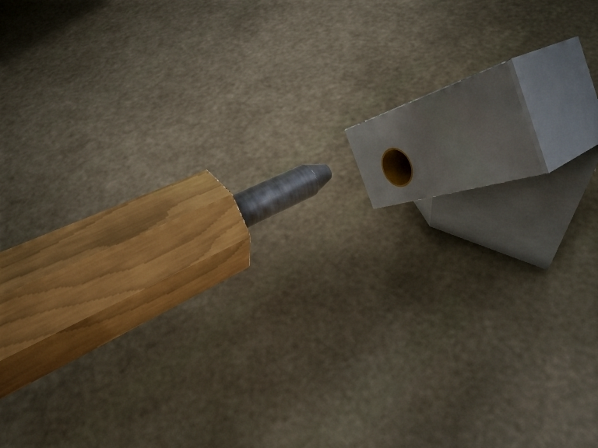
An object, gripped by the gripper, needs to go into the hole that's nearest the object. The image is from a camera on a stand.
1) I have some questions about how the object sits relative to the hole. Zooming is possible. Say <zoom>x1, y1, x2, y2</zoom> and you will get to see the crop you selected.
<zoom>210, 30, 450, 270</zoom>
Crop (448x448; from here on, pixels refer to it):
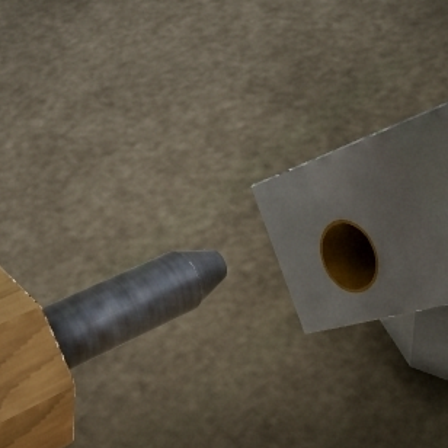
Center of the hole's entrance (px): x=348, y=256
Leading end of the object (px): x=217, y=264
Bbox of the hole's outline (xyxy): [322, 223, 375, 289]
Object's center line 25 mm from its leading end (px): x=59, y=337
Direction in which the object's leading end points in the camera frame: [0.77, -0.40, 0.50]
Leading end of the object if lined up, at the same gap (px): x=227, y=310
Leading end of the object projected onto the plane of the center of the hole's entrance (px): x=341, y=213
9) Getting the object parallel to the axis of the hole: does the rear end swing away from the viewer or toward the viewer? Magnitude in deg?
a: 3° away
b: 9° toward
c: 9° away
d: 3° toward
d
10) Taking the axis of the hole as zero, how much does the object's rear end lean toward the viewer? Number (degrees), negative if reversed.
-3
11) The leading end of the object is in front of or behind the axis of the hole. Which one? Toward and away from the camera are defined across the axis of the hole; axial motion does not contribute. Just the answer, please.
In front
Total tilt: 3°
